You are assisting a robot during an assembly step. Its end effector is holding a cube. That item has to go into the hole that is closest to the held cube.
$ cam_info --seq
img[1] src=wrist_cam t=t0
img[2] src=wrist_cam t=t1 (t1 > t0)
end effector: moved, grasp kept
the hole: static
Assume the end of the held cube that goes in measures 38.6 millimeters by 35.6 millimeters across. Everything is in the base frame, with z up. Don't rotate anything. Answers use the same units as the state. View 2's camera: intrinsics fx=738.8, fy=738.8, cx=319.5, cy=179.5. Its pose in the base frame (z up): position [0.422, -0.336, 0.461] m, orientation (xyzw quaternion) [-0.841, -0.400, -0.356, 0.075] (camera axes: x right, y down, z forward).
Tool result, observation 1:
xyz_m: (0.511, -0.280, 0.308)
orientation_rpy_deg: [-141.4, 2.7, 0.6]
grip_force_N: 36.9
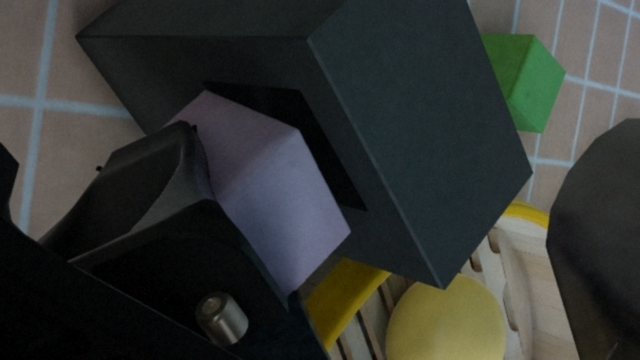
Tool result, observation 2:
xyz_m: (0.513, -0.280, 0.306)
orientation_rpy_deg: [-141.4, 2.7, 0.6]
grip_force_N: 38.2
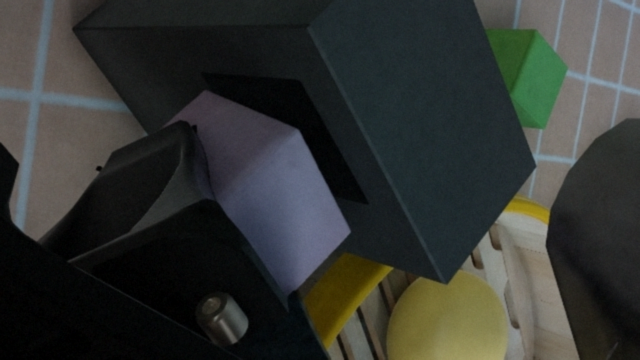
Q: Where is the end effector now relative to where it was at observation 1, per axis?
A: (0.002, 0.000, -0.002)
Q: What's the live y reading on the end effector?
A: -0.280
